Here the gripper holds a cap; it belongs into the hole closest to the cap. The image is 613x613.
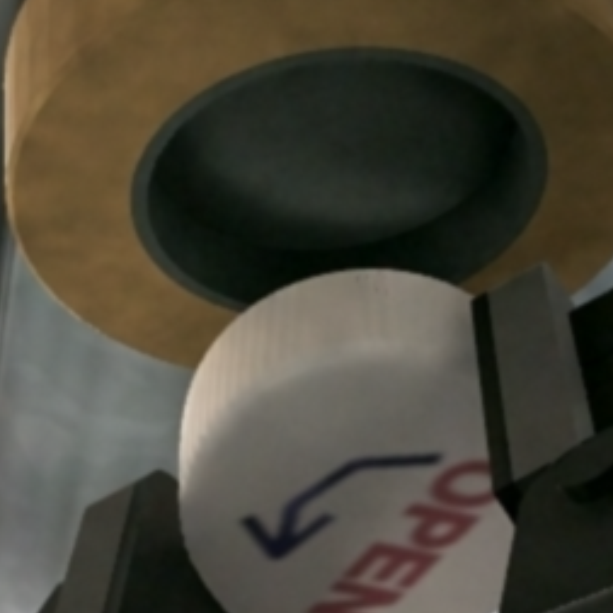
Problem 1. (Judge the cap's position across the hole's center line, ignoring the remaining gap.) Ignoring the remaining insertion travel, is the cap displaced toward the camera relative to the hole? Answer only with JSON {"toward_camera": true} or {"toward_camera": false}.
{"toward_camera": false}
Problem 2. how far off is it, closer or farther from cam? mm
farther, 12.7 mm
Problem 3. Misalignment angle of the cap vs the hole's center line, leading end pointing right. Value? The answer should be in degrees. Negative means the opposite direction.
+1
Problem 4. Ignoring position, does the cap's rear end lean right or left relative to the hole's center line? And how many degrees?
Left, 1°
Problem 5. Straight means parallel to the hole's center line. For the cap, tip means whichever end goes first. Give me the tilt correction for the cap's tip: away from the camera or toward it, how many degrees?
Toward the camera, 25°
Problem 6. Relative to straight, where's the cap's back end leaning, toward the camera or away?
It's leaning toward the camera.
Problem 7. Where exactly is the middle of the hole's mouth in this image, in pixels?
(341, 194)
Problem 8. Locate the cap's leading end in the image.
(365, 432)
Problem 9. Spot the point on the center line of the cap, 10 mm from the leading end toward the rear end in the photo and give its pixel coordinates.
(372, 496)
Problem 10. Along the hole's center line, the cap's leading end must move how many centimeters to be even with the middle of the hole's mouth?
1.64 cm
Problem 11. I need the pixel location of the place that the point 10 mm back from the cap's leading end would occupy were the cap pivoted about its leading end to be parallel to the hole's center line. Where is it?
(378, 531)
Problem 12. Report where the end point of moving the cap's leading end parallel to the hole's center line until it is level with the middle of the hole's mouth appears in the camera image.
(346, 283)
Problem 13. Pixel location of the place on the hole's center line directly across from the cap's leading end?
(361, 347)
